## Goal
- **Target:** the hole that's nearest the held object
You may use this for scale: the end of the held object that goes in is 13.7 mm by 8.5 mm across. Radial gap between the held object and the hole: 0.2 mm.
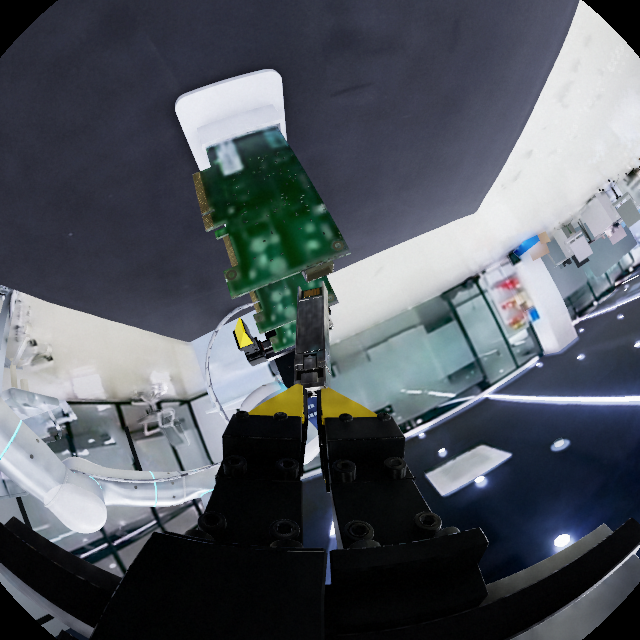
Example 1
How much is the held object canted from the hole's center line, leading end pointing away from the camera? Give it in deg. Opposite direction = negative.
24

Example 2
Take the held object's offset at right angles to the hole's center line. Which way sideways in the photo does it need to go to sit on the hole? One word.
right

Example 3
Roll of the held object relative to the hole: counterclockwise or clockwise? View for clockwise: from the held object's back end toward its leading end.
Counterclockwise

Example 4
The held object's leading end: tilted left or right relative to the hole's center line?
Right

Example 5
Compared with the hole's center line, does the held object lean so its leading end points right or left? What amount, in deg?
17° right

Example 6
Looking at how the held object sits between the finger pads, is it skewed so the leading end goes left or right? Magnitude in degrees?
1° left

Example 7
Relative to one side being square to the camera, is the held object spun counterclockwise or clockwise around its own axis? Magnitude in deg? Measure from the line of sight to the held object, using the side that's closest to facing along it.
17° counterclockwise

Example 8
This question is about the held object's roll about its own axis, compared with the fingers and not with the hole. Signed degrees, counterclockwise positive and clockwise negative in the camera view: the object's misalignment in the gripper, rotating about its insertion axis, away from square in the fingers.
19°

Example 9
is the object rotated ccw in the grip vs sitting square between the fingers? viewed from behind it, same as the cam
yes

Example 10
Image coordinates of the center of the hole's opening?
[320, 273]

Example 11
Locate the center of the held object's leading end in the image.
[312, 287]

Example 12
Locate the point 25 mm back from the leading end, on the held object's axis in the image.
[312, 328]

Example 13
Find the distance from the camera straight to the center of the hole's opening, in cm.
14.5 cm

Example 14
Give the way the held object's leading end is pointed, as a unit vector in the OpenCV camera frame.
[-0.01, -0.81, 0.58]

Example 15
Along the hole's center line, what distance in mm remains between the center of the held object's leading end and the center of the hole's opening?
4.3 mm

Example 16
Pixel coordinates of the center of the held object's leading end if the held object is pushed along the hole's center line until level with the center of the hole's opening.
[309, 280]

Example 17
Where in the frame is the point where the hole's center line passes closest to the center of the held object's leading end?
[323, 280]
